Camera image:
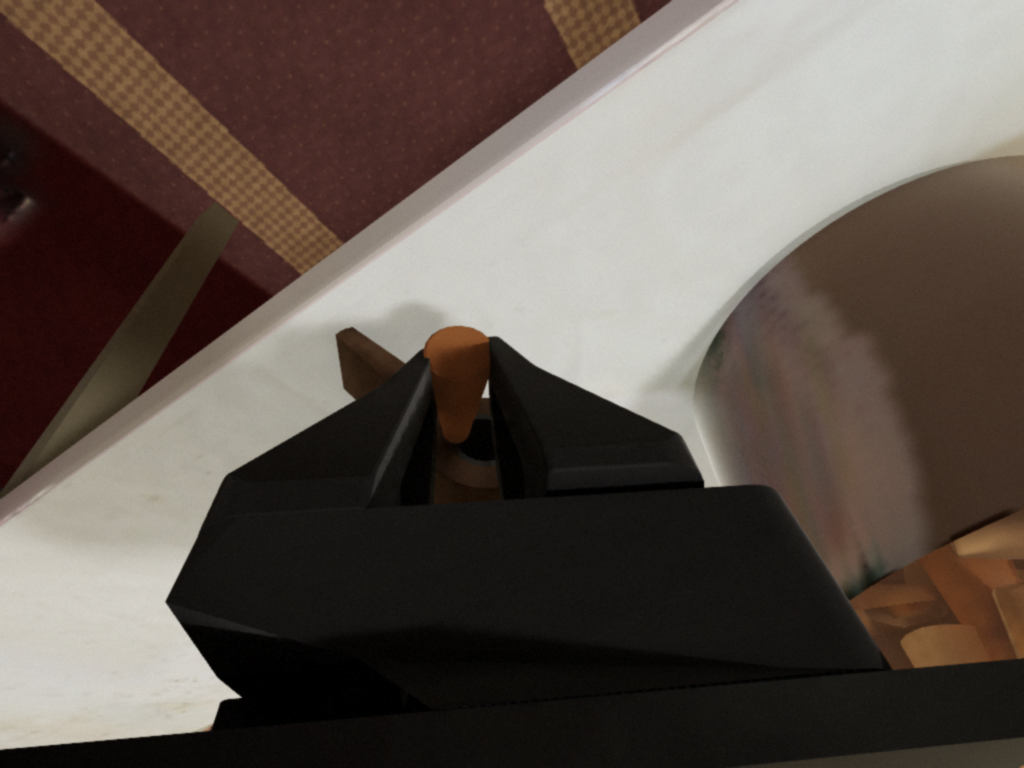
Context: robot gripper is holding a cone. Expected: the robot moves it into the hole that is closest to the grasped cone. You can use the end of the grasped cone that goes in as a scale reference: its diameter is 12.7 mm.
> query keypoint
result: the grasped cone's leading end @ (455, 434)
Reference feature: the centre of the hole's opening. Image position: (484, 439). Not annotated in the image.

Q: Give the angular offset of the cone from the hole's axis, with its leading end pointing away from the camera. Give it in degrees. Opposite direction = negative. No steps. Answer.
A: 11
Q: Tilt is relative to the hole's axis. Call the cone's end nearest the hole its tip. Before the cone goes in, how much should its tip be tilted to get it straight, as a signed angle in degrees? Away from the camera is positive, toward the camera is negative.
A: -11°
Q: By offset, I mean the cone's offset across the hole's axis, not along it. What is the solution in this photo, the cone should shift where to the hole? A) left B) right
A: B
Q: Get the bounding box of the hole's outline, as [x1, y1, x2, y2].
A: [456, 418, 511, 460]
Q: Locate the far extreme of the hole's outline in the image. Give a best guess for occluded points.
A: (485, 418)
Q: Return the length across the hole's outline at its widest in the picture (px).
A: 55
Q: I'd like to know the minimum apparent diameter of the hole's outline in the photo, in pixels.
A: 42
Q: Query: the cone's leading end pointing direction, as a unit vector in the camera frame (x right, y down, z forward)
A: [-0.11, 0.58, 0.81]
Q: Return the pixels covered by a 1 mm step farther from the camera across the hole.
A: 2.5
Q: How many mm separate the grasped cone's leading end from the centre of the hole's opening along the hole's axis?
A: 1 mm
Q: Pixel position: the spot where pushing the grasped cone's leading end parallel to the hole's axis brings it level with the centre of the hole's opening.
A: (455, 437)
